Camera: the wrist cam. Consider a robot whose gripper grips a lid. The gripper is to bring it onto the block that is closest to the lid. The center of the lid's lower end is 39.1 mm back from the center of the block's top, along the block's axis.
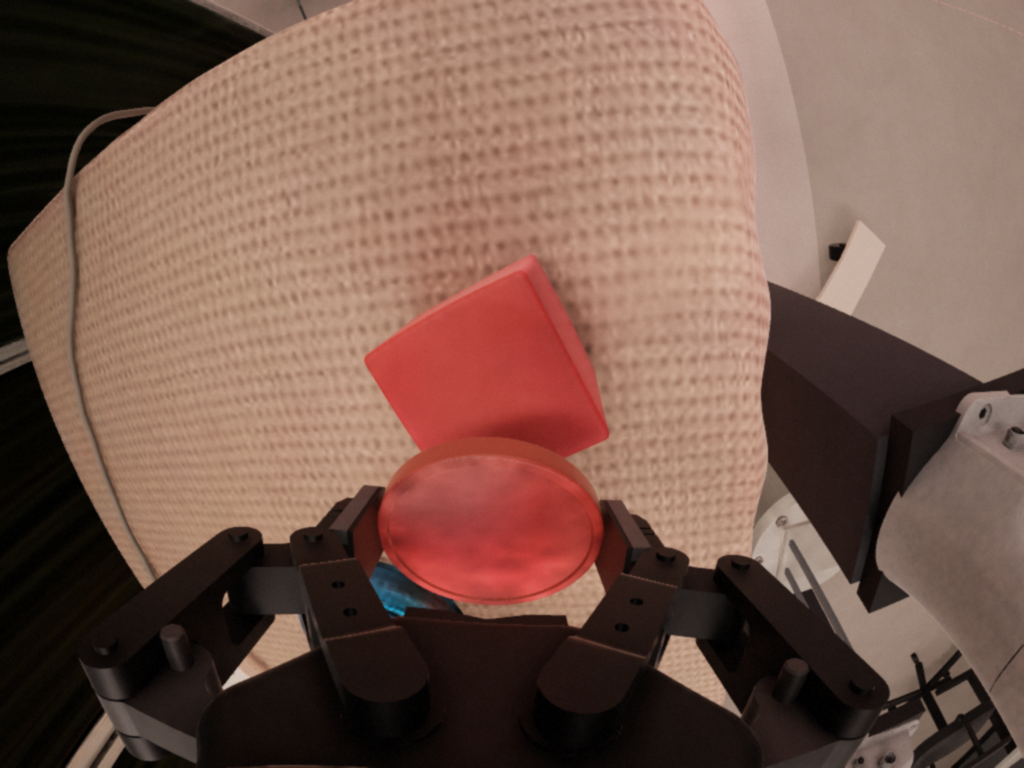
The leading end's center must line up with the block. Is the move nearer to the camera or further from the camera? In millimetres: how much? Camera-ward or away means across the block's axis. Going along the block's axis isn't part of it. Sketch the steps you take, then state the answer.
Leading end at (490, 524), block at (483, 398)
Gap along the axis ≈ 39.1 mm
Pushed straight on, it lands at (504, 463)
Its miss has a component of 56.4 px further from the camera
Scale that way ≈ 2.31 px/mm
Offset = 56.4 / 2.31 = 24.4 mm
Answer: nearer, 24.4 mm
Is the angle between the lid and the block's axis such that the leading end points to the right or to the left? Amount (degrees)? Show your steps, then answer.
Leading end at (490, 524)
10 mm back along its center line: (489, 547)
If it were straight, that would be at (486, 544)
The difference has a component of 4.0 px to the right
At about 3.27 px/mm, that's 4.0 / 3.27 = 1.2 mm
Its back end leans asin(1.2 / 10) = 7° that way, so its leading end points to the left
Answer: left, 7°
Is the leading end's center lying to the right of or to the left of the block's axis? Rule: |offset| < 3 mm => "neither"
right
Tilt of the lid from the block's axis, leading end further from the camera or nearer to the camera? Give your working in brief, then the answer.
Leading end at (490, 524)
10 mm back along its center line: (489, 547)
If it were straight, that would be at (486, 544)
The difference has a component of 2.8 px further from the camera
At about 2.4 px/mm, that's 2.8 / 2.4 = 1.2 mm
Its back end leans asin(1.2 / 10) = 7° that way, so its leading end points nearer to the camera
Answer: nearer
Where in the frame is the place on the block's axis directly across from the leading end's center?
(463, 449)
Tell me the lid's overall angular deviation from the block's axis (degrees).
10°
